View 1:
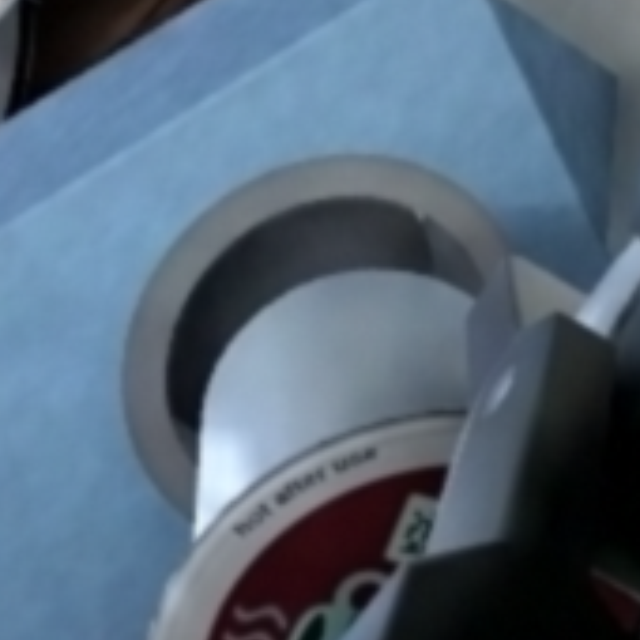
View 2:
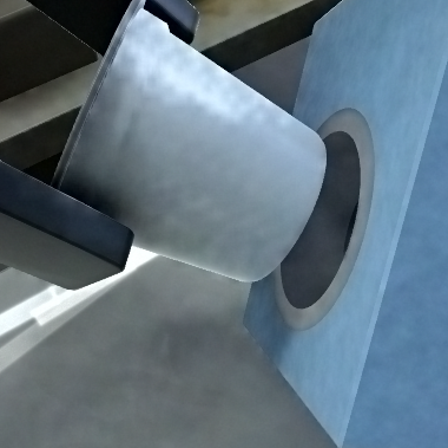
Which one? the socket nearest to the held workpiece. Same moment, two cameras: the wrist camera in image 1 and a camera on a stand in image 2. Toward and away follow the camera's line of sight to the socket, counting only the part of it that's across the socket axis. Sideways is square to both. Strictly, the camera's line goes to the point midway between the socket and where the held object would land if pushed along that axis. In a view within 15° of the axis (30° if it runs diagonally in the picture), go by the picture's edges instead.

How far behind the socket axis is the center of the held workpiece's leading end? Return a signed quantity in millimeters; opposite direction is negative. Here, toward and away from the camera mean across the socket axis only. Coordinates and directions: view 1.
3.1

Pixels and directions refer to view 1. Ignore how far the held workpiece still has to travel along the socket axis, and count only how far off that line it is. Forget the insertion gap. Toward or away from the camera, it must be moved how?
Toward the camera

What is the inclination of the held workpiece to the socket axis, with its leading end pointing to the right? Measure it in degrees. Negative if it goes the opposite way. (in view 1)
11

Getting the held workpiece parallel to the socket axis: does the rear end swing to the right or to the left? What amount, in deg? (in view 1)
right, 11°
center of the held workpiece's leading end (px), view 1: [366, 412]
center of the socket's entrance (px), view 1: [336, 362]
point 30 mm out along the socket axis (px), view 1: [440, 488]
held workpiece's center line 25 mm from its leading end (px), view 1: [405, 543]
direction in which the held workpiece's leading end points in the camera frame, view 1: [-0.15, -0.38, 0.91]
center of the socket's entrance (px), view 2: [314, 220]
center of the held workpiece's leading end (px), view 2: [280, 209]
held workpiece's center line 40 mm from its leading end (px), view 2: [110, 126]
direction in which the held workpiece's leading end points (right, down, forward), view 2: [0.87, 0.38, 0.30]
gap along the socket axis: 7.1 mm
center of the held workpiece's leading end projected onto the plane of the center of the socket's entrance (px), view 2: [309, 216]
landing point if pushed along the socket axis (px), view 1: [344, 386]
